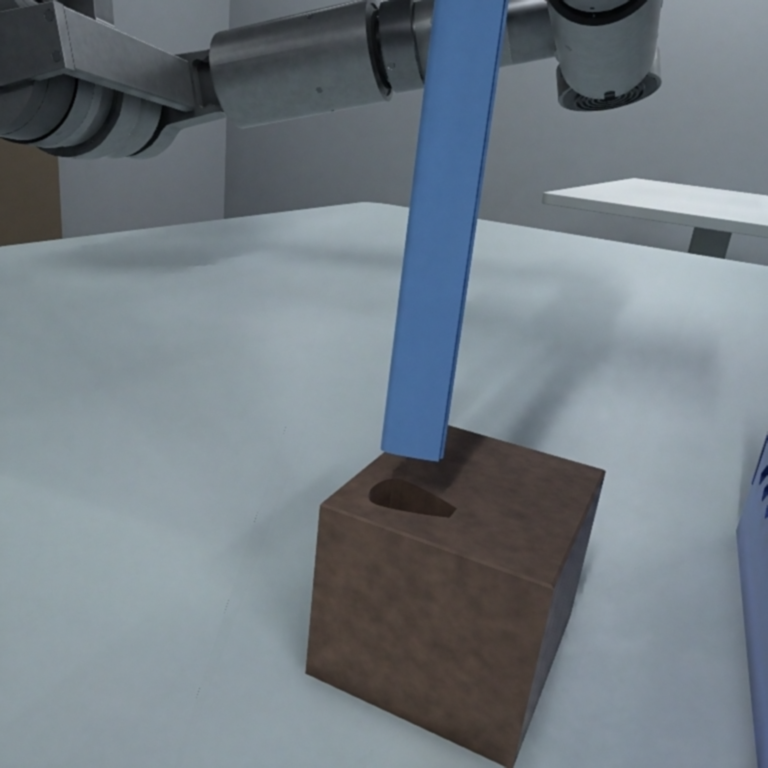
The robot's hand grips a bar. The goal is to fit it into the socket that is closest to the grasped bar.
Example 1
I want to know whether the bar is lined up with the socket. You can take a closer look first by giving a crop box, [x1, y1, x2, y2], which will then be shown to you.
[250, 280, 560, 590]
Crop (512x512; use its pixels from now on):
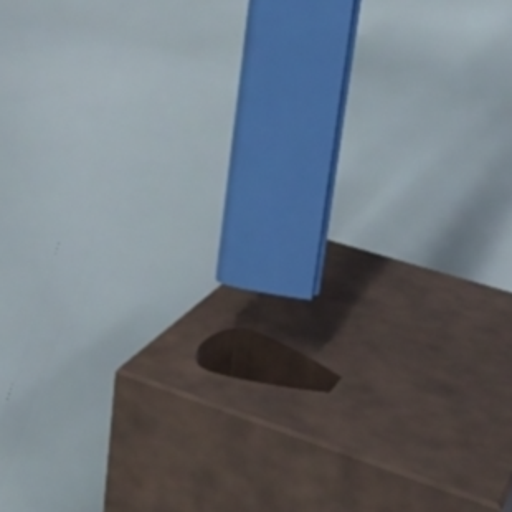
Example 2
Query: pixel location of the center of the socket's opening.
(268,362)
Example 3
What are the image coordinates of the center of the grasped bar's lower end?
(266,284)
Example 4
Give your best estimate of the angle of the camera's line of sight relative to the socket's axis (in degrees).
61°
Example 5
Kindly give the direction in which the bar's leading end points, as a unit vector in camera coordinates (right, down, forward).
[-0.12, 0.97, 0.23]
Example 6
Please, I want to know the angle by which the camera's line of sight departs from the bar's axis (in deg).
71°
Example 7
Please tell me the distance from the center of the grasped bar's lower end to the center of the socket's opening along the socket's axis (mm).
10 mm
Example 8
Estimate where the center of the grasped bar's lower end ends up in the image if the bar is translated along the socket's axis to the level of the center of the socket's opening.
(256,354)
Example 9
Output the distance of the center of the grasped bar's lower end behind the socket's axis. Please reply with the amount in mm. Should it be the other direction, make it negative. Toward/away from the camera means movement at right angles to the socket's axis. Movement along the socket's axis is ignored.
2
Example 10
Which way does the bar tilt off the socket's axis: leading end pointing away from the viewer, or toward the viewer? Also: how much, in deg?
toward, 7°
